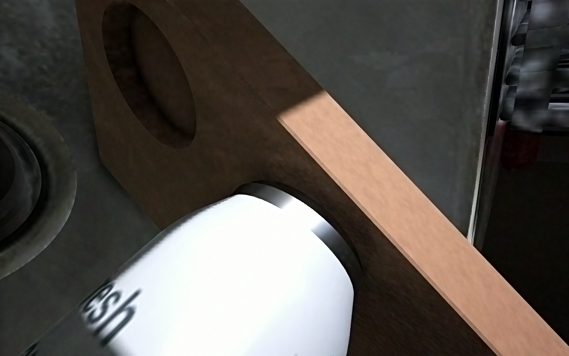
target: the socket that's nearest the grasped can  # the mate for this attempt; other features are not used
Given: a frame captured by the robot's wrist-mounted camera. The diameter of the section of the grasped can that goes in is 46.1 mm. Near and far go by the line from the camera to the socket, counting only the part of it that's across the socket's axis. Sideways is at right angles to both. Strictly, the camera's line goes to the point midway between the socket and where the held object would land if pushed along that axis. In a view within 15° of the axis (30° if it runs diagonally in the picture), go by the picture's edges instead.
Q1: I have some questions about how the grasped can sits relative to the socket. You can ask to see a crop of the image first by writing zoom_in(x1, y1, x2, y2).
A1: zoom_in(170, 16, 510, 356)
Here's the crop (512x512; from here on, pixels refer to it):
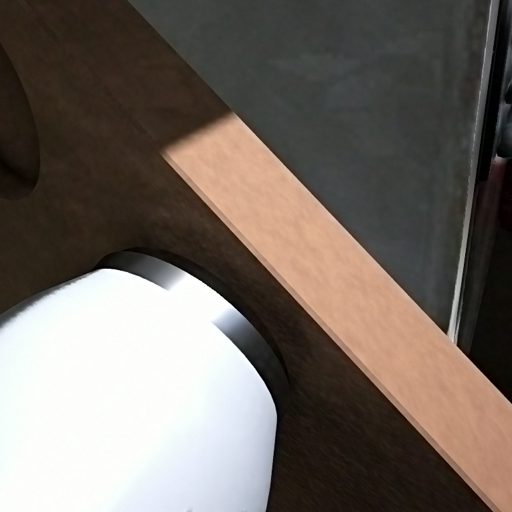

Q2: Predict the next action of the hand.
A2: Swing the grasped can's back end 4 degrees left and 7 degrees to the near side, pivoting on its leading end. Shift the grasped can 11.1 mm to the far side. Then guide it straight in.
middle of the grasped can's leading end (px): [181, 341]
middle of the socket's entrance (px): [183, 343]
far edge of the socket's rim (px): [151, 379]
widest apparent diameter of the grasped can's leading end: 239 px
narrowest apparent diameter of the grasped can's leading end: 98 px
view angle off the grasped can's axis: 67 degrees
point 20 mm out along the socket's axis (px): [120, 414]
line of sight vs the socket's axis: 59 degrees
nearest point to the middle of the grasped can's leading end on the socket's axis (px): [165, 364]
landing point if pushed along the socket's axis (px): [201, 319]
